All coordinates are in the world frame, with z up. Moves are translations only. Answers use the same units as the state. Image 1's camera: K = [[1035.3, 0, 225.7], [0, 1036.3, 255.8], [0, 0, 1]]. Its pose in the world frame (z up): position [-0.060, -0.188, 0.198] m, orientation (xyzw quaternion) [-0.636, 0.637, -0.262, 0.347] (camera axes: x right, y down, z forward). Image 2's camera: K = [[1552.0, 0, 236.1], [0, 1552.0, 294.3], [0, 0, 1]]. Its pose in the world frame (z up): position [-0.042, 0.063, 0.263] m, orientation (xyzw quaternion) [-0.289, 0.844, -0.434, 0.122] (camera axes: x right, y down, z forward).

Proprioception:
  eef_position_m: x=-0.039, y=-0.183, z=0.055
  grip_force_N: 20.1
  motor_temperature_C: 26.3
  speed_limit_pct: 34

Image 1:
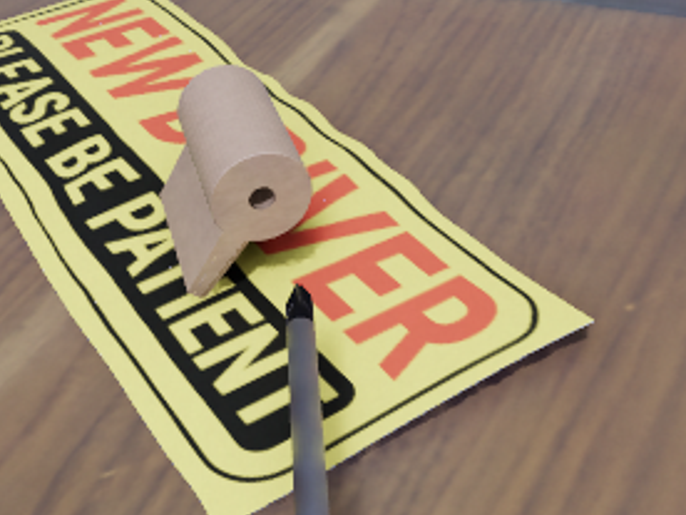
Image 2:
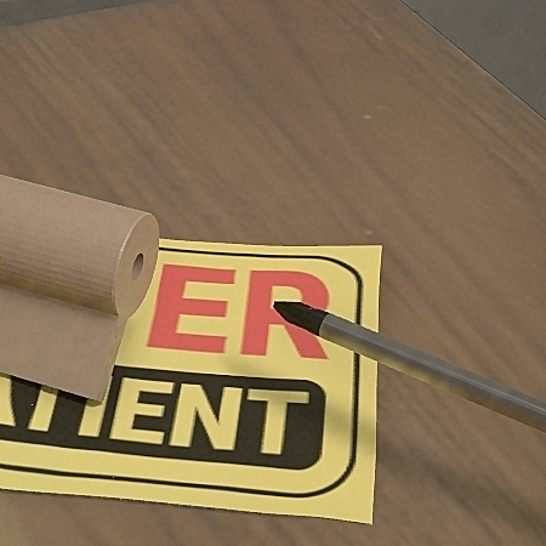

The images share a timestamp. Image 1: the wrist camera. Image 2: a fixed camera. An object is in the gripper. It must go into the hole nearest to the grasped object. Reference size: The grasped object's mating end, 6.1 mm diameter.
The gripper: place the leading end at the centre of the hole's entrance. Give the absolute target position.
x=-0.005, y=-0.174, z=0.055
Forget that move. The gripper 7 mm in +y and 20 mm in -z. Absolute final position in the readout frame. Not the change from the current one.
x=-0.039, y=-0.176, z=0.035
